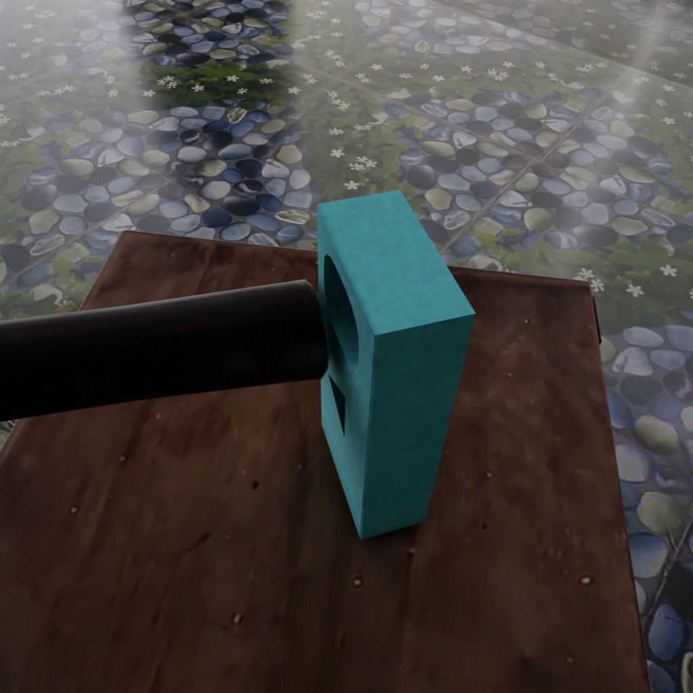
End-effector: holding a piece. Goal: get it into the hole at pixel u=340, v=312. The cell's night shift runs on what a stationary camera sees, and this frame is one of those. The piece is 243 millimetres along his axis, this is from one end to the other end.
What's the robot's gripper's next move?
Swing the piece's rear end 4° down in the image, pivoting on its leading end. Move the piece 2.9 mm up in the image and 19.8 mm towards the camera. Then guide it straight in.
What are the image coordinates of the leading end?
[319, 327]
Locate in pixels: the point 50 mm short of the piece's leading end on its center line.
[138, 352]
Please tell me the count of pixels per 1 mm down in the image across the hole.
3.9
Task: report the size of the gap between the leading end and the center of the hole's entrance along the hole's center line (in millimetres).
2.8 mm
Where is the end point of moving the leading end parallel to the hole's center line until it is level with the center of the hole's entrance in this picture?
[328, 325]
